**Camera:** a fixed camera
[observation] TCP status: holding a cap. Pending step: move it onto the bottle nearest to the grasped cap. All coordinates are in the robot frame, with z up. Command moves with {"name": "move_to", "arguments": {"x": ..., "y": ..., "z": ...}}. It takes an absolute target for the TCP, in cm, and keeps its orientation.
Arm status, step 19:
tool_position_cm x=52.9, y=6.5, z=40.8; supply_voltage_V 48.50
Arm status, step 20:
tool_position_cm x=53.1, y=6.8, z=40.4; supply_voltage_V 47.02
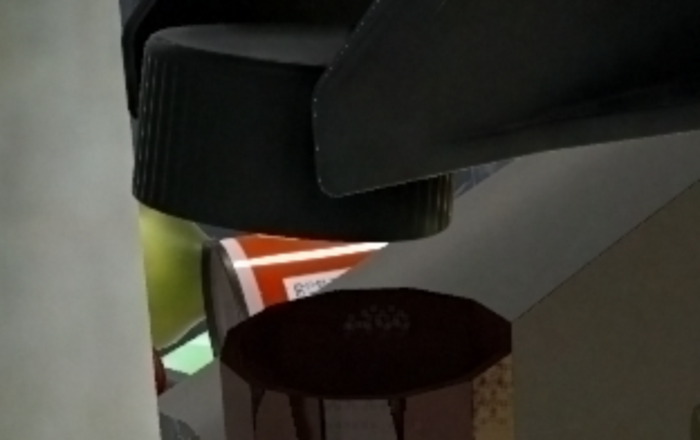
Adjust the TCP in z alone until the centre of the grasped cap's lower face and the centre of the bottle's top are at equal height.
{"name": "move_to", "arguments": {"x": 53.1, "y": 6.8, "z": 39.3}}
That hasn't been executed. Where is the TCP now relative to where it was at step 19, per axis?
x=0.2, y=0.3, z=-0.4
